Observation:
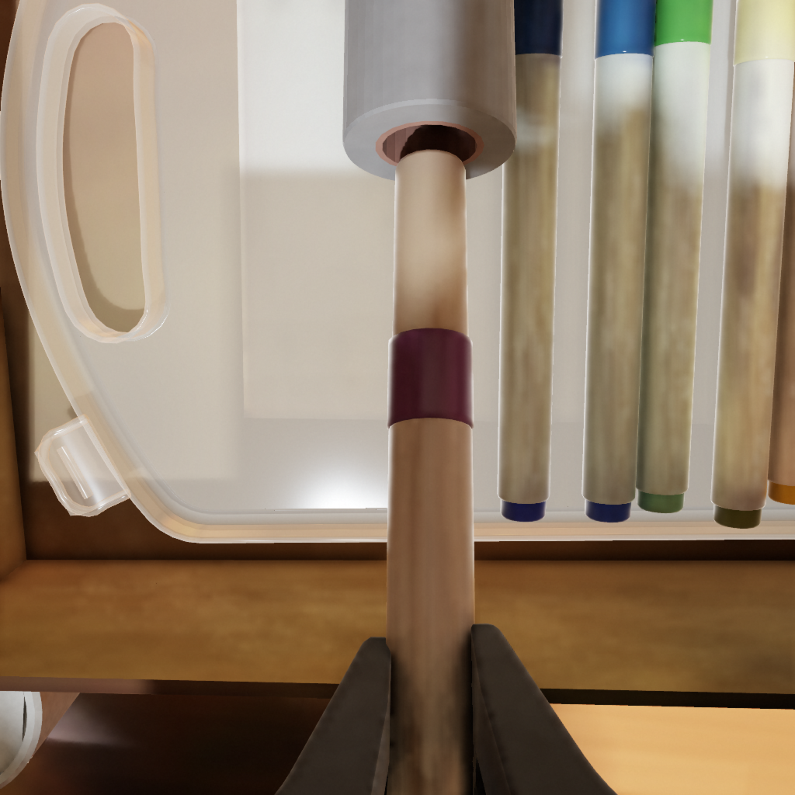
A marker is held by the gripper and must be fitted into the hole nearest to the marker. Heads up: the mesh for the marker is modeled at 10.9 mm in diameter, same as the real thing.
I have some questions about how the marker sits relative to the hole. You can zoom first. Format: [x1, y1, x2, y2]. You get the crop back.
[260, 40, 660, 440]
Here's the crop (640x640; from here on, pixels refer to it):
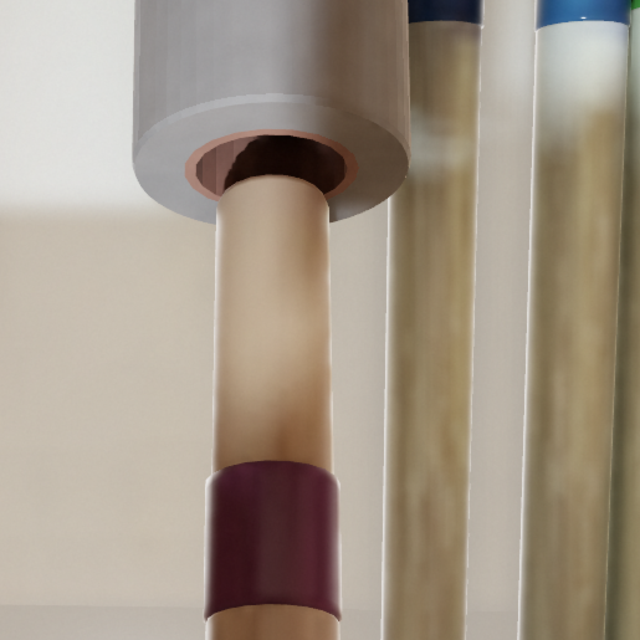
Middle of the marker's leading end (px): (272, 201)
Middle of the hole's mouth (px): (271, 171)
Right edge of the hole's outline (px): (347, 170)
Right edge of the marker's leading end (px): (329, 200)
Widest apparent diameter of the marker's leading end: 113 px
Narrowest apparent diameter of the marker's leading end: 61 px
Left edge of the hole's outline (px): (195, 172)
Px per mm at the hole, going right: 11.4
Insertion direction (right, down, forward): [0.00, -0.98, 0.20]
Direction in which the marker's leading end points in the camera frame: [0.01, -0.95, 0.30]
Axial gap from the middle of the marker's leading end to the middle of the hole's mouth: 3.1 mm
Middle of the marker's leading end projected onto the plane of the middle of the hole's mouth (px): (272, 167)
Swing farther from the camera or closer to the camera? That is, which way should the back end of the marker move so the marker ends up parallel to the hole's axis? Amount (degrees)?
Farther, 6°
